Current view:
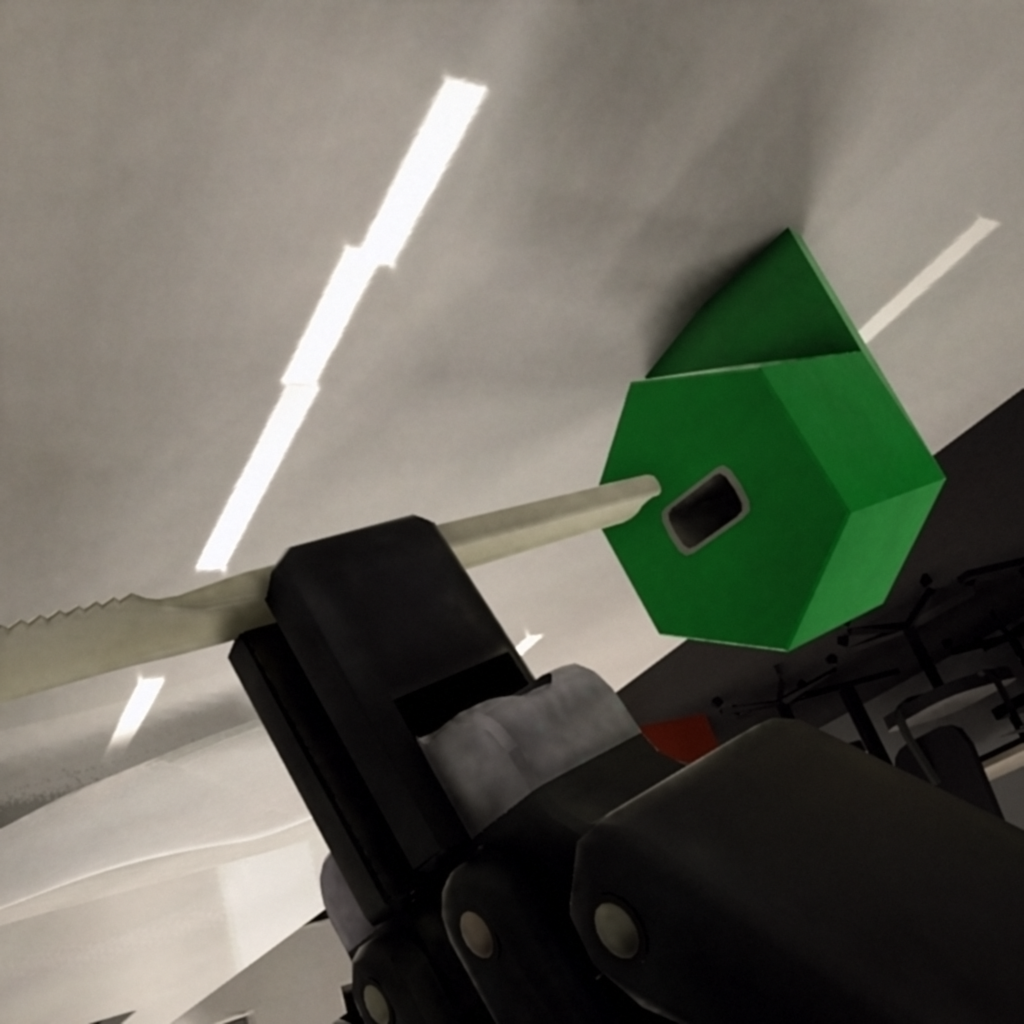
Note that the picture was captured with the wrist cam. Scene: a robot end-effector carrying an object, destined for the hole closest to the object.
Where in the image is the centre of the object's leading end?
[644, 496]
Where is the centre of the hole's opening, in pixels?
[704, 511]
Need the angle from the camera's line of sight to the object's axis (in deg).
39.9
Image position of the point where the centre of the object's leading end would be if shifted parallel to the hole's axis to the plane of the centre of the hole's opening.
[710, 478]
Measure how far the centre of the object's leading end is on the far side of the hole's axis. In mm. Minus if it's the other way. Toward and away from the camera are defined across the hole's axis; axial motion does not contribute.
-3.5
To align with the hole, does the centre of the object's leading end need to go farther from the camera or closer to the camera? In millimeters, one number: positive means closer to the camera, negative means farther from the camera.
-3.5
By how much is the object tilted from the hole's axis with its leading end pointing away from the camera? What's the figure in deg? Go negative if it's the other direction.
+1.3
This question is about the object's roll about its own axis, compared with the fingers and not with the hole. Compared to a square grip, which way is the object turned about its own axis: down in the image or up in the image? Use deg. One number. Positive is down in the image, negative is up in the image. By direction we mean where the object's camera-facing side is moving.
+5.4
